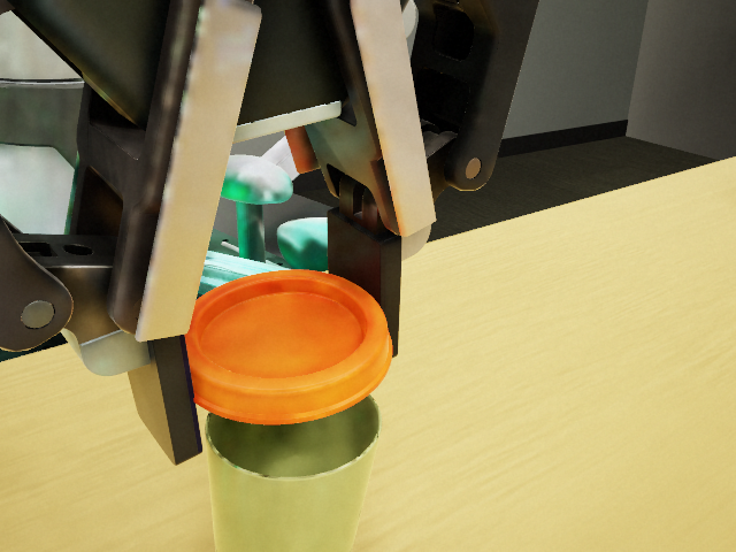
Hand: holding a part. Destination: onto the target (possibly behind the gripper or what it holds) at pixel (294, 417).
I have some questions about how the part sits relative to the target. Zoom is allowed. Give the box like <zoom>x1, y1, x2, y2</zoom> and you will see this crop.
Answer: <zoom>120, 142, 530, 552</zoom>
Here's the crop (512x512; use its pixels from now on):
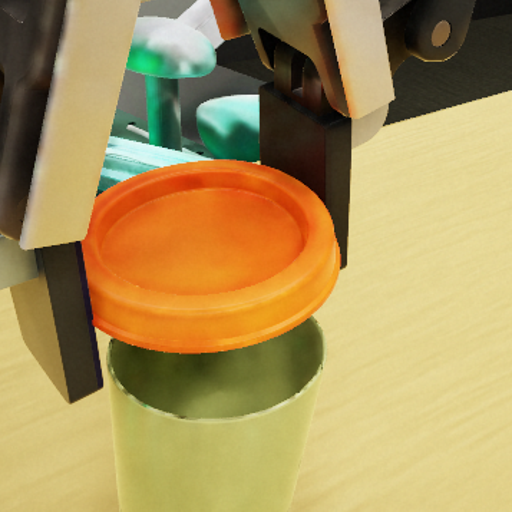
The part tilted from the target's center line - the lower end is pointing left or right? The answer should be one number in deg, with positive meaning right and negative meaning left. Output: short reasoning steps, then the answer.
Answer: Lower end at [206, 258]
10 mm back along its center line: [203, 214]
If it were straight, that would be at [205, 211]
The difference has a component of 1.7 px left
At about 5.48 px/mm, that's 1.7 / 5.48 = 0.3 mm
Its back end leans asin(0.3 / 10) = 2° that way, so its lower end points right
Final answer: 2
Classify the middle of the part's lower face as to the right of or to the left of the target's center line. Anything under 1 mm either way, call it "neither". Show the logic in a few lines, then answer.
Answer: Lower end at [206, 258], target at [218, 344]
Gap along the axis ≈ 21.5 mm
Pushed straight on, it lands at [208, 353]
Its miss has a component of 9.7 px left
Scale that way ≈ 5.03 px/mm
Offset = 9.7 / 5.03 = 1.9 mm
Final answer: left
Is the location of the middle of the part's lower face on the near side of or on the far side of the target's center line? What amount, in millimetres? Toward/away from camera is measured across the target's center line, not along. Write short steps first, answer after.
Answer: Lower end at [206, 258], target at [218, 344]
Gap along the axis ≈ 21.5 mm
Pushed straight on, it lands at [208, 353]
Its miss has a component of 8.1 px to the near side
Scale that way ≈ 2.97 px/mm
Offset = 8.1 / 2.97 = 2.7 mm
Final answer: 2.7 mm to the near side
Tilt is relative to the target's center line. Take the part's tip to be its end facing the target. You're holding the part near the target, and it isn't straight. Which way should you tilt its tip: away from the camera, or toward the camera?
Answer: toward
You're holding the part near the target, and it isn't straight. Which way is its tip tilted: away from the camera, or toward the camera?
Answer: away
